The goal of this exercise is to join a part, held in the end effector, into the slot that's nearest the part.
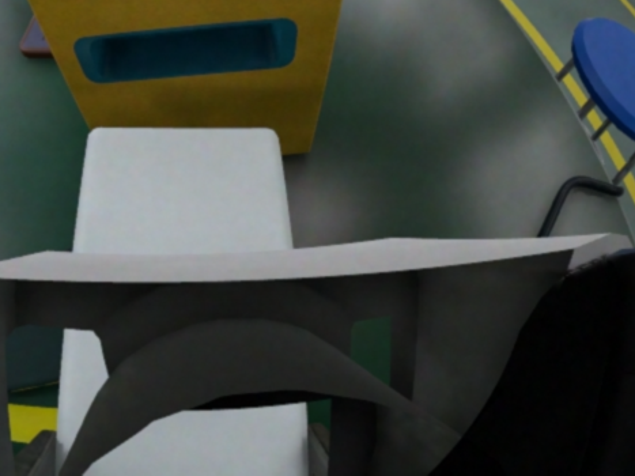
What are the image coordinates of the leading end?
(183, 137)

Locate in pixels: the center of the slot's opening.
(185, 52)

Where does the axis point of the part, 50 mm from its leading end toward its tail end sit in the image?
(183, 266)

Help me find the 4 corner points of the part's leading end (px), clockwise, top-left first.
(91, 124), (274, 125), (267, 148), (98, 147)

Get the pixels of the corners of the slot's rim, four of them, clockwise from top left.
(85, 40), (282, 21), (279, 65), (101, 80)

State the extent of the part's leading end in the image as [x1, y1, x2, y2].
[91, 124, 274, 148]

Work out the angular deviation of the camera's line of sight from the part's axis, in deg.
57 deg

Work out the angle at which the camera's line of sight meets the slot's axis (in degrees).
46 deg

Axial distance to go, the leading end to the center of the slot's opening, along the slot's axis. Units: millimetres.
29 mm

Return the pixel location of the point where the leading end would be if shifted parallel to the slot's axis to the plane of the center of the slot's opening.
(182, 77)

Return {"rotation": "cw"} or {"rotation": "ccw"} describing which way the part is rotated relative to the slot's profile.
{"rotation": "cw"}

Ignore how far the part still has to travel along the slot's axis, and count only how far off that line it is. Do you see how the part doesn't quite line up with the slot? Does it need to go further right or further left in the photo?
It needs to go further right.

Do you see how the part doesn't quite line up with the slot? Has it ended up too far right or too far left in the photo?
It's ended up too far left.

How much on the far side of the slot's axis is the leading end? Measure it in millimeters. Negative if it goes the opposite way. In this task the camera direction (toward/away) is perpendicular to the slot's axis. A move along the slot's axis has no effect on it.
15

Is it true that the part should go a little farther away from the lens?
No

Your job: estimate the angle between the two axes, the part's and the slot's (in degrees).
1 deg
